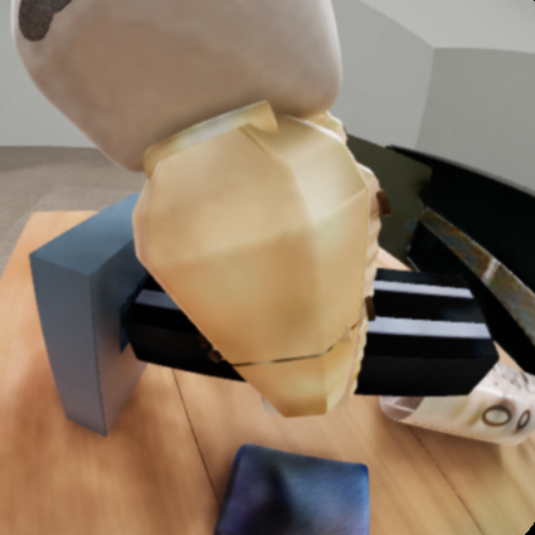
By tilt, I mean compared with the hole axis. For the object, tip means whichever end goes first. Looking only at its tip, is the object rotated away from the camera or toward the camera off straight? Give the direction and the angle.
Away from the camera, 10.2°

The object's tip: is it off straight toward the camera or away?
Away, by 10.2°.

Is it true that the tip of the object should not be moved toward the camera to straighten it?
No

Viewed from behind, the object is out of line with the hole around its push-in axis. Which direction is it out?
Counterclockwise

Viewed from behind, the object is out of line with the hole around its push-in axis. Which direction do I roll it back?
Clockwise

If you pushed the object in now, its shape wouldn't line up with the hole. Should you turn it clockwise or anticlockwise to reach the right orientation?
Turn it clockwise.

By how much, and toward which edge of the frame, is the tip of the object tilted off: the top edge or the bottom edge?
7.9° toward the bottom edge
